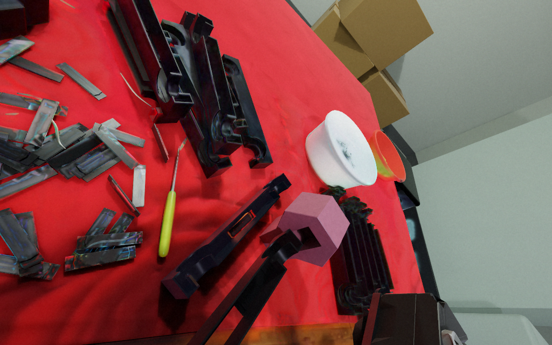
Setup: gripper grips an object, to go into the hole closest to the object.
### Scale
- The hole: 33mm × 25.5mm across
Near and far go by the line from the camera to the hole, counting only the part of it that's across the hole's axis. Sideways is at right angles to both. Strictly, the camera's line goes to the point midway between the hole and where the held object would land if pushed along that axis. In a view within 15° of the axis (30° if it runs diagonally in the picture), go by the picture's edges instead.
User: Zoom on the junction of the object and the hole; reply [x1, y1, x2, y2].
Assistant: [200, 200, 330, 330]
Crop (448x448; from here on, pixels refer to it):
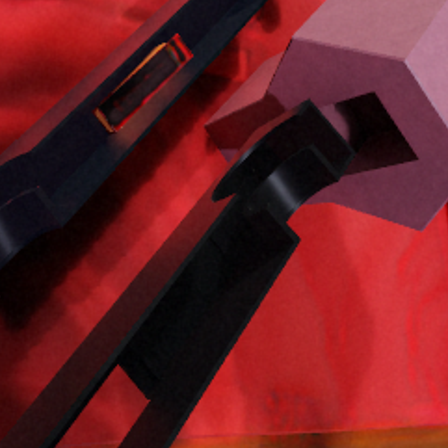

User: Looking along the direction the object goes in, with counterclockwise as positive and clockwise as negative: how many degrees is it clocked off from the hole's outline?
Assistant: 9°

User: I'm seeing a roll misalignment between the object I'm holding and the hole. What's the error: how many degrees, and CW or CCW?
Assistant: 9° CCW

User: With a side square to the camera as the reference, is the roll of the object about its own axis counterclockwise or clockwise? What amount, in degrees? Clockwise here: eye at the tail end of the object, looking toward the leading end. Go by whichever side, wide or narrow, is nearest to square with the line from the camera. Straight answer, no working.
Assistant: 16 deg clockwise

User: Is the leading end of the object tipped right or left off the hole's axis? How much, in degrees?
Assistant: 1 deg left

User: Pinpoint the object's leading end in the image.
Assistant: (304, 141)

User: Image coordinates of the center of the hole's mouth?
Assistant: (356, 135)

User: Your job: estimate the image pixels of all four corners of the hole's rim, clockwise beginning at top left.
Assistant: (299, 113), (374, 91), (419, 159), (341, 176)

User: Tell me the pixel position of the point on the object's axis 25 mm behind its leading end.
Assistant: (263, 197)

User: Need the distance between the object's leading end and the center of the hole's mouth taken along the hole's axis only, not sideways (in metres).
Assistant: 0.0143

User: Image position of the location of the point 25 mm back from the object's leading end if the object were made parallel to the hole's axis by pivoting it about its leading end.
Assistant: (261, 196)

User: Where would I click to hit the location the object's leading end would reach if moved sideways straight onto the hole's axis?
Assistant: (336, 165)

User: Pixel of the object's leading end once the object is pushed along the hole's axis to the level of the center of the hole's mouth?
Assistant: (325, 113)
